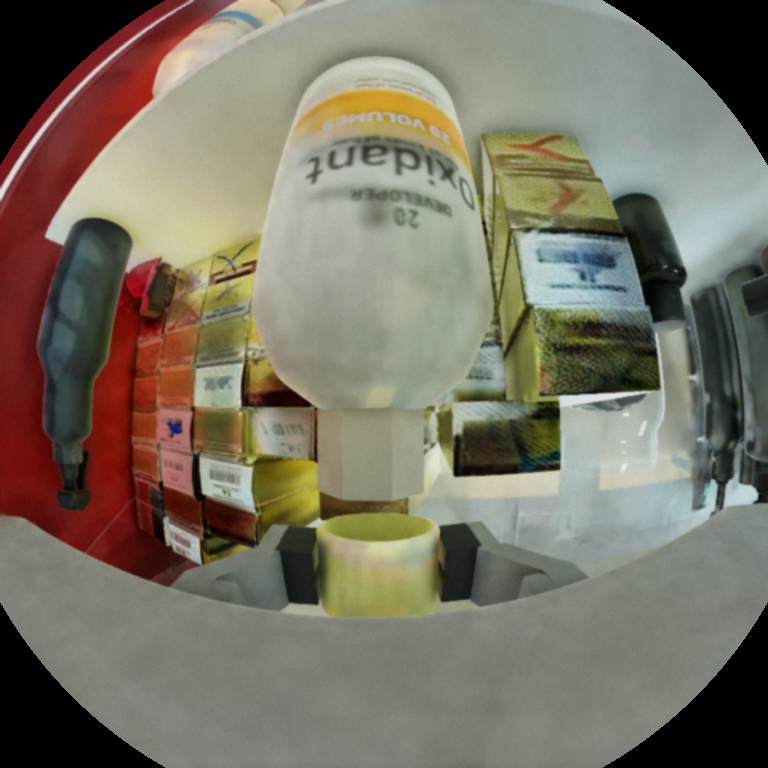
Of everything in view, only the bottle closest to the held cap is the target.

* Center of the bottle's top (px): (371, 488)
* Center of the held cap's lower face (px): (378, 524)
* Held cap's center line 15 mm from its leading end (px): (378, 573)
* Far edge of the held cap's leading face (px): (377, 511)
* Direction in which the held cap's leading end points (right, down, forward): [-0.01, -0.98, 0.19]
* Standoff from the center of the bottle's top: 11.1 mm
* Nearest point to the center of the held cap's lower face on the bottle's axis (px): (372, 527)
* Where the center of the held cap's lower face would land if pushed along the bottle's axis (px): (377, 486)
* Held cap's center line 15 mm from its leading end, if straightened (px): (378, 571)

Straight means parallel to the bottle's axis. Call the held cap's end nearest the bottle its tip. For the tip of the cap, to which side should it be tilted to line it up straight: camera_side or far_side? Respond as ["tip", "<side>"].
["tip", "camera_side"]

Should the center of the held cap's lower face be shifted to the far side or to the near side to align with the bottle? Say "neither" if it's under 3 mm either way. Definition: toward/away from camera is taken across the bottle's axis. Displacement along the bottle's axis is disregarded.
neither
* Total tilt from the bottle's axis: 5 deg
